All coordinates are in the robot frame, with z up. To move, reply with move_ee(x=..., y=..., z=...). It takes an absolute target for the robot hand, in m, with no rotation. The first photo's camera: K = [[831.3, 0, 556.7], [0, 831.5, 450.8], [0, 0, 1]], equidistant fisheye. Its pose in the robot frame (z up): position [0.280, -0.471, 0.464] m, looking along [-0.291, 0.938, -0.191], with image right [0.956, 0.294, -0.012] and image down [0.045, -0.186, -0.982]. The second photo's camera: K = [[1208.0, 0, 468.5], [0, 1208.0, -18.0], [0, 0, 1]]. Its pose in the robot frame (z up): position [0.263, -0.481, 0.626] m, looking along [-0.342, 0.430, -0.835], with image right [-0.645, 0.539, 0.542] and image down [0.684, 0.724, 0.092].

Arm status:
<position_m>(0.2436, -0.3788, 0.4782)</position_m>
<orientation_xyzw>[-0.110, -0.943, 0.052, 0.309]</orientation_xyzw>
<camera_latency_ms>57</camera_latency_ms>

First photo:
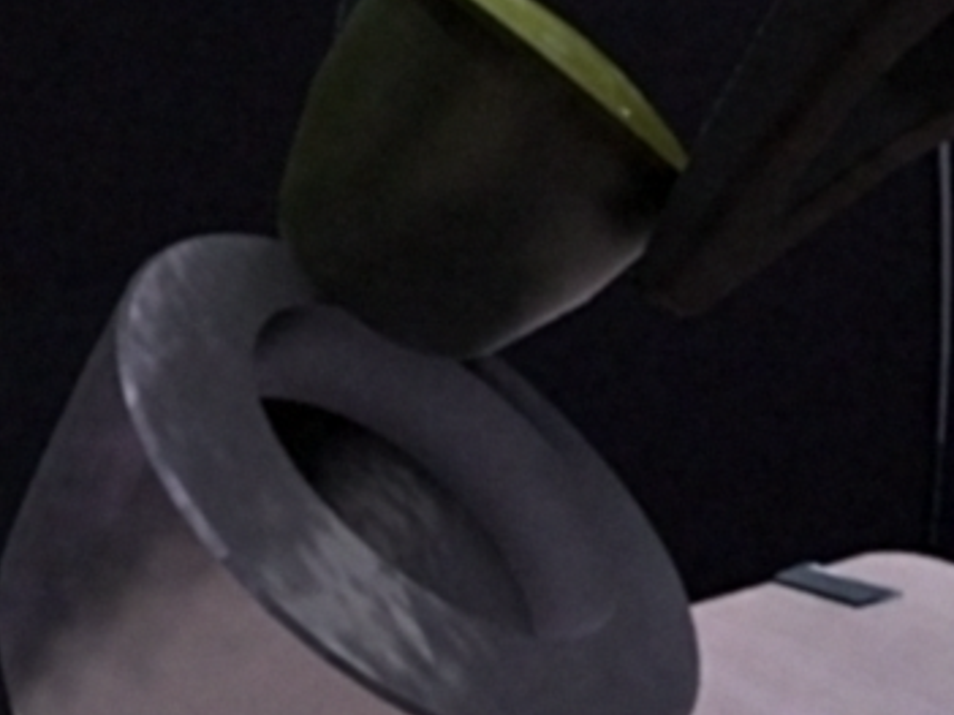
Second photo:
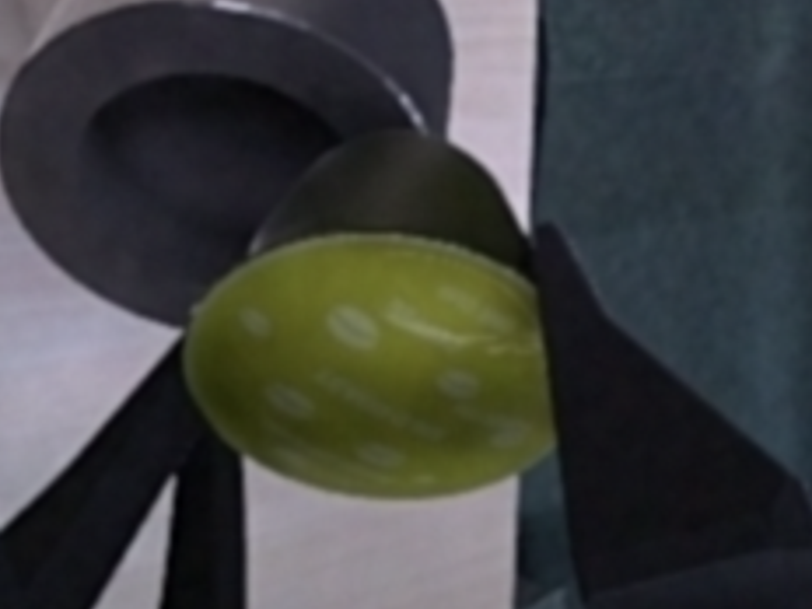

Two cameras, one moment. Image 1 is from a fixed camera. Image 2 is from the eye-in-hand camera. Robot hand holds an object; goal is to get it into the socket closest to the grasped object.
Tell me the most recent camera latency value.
57 ms

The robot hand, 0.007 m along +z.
move_ee(x=0.2436, y=-0.3788, z=0.4852)

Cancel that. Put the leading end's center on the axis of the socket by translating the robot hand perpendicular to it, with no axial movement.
move_ee(x=0.2615, y=-0.3951, z=0.4615)
